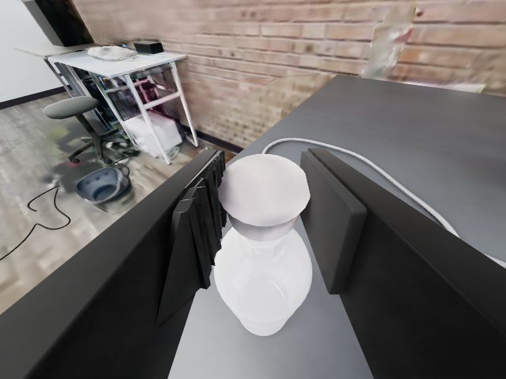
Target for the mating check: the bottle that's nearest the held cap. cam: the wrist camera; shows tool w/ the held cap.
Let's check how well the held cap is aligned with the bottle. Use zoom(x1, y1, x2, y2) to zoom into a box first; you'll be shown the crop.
zoom(200, 160, 330, 290)
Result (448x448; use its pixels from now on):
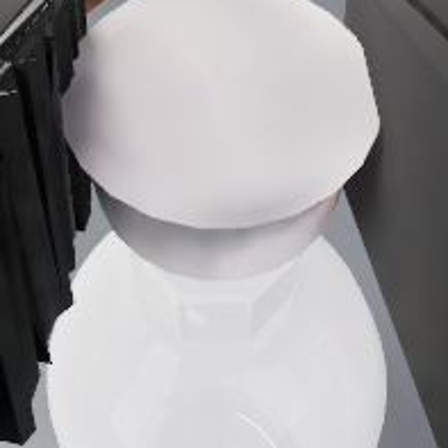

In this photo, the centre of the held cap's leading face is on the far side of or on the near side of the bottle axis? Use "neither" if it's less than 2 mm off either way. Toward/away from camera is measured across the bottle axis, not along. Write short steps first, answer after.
Bottom at (216, 165), bottle at (213, 224)
Gap along the axis ≈ 15.5 mm
Pushed straight on, it lands at (216, 227)
Its miss has a component of 2.1 px to the near side
Scale that way ≈ 5.84 px/mm
Offset = 2.1 / 5.84 = 0.4 mm
=> neither

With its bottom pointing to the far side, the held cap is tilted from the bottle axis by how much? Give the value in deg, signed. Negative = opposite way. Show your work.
If it were straight, the held cap would be seen about 37° from end-on
It's seen about 32° from end-on
Its tail end leans 37 - 32 = 5° to the near side, so its bottom points to the far side
=> 5

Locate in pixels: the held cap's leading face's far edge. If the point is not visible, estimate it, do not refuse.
(216, 73)

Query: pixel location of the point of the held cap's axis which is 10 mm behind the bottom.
(217, 119)

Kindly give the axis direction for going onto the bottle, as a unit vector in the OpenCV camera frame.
[0.04, 0.68, 0.74]

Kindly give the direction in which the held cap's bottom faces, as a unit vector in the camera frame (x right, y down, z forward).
[0.03, 0.62, 0.79]

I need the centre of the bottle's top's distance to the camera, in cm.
9.3 cm

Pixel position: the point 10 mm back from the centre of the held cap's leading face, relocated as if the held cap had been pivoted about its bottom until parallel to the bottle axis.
(216, 114)
